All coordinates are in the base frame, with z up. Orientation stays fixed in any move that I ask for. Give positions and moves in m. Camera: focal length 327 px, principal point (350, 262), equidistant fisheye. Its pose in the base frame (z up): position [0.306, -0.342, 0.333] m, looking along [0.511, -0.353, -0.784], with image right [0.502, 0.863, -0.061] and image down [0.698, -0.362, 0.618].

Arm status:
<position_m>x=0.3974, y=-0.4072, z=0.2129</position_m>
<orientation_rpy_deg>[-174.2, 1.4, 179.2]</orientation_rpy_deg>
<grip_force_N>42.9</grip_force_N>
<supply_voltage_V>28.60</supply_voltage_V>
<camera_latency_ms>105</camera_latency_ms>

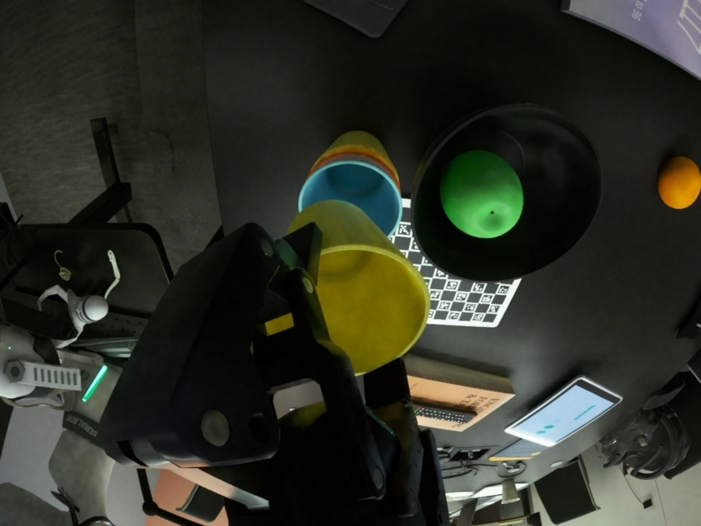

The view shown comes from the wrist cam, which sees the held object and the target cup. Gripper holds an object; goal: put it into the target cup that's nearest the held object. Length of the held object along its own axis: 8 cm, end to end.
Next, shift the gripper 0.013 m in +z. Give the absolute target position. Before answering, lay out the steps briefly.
Now at x=0.3974, y=-0.4072, z=0.2129
Move by x=0.0000, y=0.0000, z=0.0130
x: 0.3974 + 0.0000 = 0.3974
y: -0.4072 + 0.0000 = -0.4072
z: 0.2129 + 0.0130 = 0.2259
Answer: x=0.3974, y=-0.4072, z=0.2259
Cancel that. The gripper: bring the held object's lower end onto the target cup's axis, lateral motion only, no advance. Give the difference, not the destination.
x=0.0033, y=0.0099, z=0.0000
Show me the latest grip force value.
42.9 N
